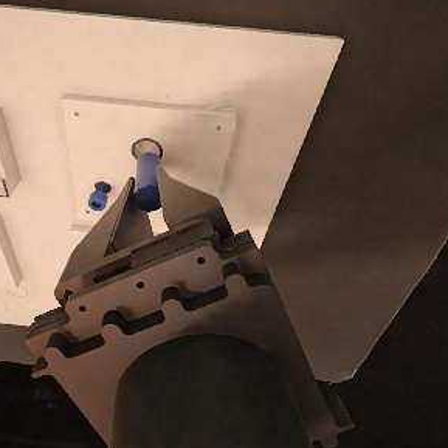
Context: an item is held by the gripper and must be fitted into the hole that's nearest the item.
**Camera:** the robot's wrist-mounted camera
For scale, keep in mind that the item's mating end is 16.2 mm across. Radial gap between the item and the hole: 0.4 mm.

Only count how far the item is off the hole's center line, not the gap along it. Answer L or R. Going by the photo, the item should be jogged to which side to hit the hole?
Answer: L
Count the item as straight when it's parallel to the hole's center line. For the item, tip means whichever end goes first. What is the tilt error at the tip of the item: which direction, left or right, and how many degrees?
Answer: Left, 4°
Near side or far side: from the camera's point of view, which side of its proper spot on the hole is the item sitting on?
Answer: Far side
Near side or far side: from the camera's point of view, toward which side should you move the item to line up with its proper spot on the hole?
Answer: Near side
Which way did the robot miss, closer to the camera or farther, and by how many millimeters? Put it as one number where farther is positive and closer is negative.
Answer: +5.0 mm
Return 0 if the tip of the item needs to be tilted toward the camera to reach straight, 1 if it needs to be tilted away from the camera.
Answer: 0
